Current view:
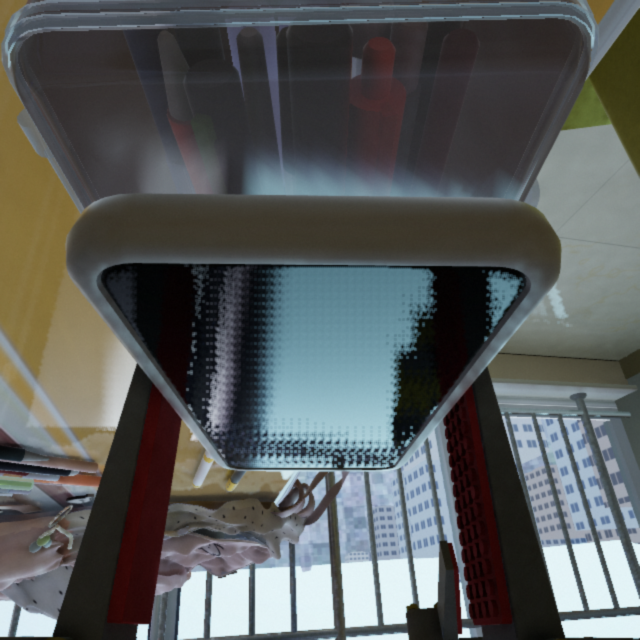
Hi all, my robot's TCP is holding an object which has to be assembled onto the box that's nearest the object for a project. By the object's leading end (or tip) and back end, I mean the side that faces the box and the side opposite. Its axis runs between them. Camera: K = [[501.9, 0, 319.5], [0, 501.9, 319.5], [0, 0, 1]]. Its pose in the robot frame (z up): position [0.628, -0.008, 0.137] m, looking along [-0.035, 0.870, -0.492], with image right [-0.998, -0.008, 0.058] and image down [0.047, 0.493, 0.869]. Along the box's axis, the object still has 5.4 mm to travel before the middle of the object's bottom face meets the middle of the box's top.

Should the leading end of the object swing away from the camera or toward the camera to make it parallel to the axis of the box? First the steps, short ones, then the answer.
If it were straight, the object would be seen about 67° from end-on
It's seen about 69° from end-on
Its back end leans 69 - 67 = 2° away from the camera, so its leading end points toward the camera
=> Away
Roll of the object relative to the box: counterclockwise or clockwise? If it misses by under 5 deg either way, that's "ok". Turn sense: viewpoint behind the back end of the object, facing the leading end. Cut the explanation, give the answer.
ok
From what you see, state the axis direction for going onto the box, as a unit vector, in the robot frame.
[0.00, 0.00, -1.00]
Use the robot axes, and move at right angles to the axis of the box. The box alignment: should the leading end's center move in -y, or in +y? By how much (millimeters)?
0.0 mm
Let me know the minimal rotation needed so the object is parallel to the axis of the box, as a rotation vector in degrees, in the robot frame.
[2, -3, 0]
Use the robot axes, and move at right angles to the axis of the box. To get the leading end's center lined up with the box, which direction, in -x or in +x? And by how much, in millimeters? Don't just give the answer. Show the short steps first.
Move right ≈ 0.2 mm, along [-1.00, -0.02, 0.00]
Move away from the camera ≈ 0.0 mm, along [-0.02, 1.00, 0.00]
x: 0.2 × -1.0 + 0.0 × -0.02 = -0.2 mm
=> 0.2 mm -x
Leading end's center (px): (312, 379)
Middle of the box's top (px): (312, 362)
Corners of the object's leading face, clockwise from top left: (57, 184), (570, 191), (399, 445), (223, 445)
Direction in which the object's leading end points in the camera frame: [0.00, -0.89, 0.46]
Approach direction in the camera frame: [-0.06, -0.87, 0.49]
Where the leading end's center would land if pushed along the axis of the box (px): (311, 362)
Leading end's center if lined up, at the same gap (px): (313, 379)
